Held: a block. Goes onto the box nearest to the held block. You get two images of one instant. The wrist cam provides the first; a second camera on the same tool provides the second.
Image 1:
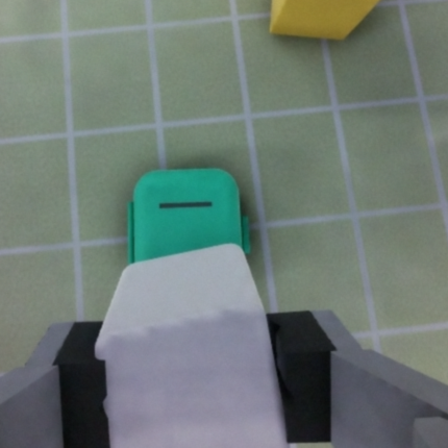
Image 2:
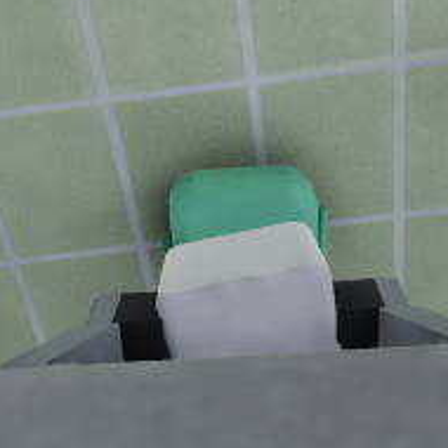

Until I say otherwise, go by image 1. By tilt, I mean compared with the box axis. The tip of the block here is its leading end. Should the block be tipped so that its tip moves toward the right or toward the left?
Its tip should move toward the right.
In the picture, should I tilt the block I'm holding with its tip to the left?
No
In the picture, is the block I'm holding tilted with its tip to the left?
Yes
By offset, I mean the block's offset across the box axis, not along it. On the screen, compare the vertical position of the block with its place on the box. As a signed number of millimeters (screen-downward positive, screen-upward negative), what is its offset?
+16.0 mm
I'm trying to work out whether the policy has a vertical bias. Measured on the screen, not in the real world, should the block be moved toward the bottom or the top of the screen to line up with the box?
Top
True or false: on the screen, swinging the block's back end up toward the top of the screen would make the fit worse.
False
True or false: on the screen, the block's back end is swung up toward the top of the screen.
False
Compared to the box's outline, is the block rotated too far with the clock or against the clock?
against
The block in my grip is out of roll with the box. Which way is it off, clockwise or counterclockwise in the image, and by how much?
Counterclockwise, by 9°.
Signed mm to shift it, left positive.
1.4 mm
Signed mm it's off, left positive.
-1.4 mm
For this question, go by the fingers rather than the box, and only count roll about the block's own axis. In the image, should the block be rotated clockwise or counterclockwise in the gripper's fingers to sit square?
clockwise
